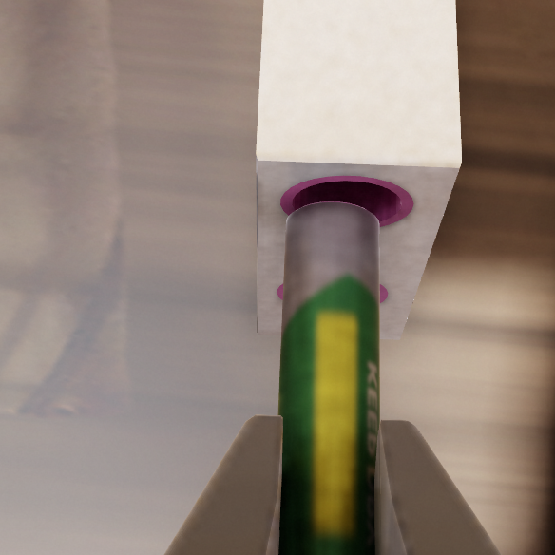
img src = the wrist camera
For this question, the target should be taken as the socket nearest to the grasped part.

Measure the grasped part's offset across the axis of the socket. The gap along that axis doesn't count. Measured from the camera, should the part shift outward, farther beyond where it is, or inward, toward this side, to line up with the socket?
Inward

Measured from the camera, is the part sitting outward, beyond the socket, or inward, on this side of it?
Outward

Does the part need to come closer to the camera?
Yes.

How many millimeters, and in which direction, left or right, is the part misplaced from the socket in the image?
1.5 mm, left

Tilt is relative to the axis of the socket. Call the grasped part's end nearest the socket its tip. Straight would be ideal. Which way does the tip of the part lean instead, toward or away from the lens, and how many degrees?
Away from the lens, 2°

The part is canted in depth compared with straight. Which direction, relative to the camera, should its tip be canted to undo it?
Toward the camera
